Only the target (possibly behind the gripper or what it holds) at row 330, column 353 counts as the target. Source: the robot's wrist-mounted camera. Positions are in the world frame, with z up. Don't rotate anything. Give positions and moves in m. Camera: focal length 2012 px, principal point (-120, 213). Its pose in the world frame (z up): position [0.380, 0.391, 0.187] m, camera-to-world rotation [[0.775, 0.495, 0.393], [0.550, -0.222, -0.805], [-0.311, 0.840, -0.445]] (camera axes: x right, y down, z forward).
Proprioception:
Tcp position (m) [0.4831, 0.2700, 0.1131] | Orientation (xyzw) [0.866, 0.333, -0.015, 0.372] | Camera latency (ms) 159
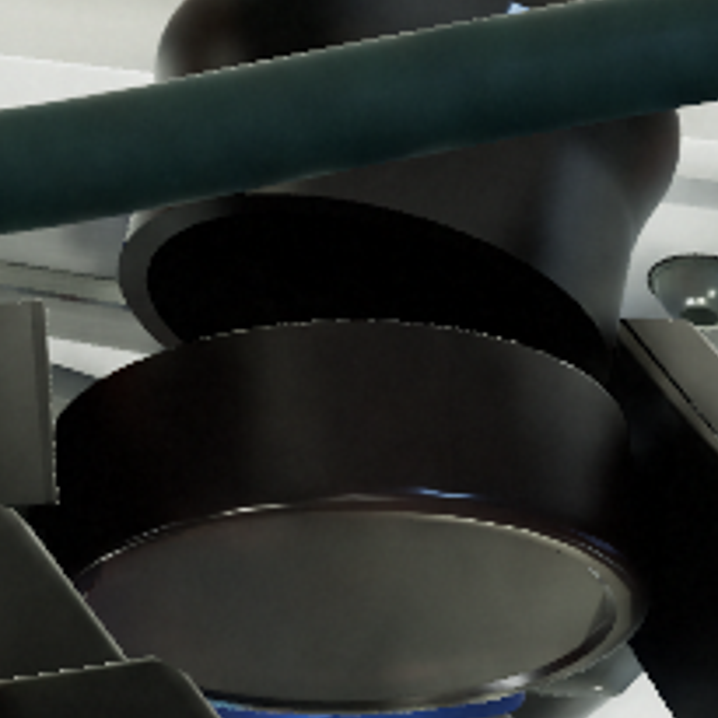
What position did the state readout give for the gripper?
[0.4831, 0.2700, 0.1131]
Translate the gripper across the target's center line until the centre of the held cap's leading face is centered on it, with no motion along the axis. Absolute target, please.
[0.4831, 0.2695, 0.1131]
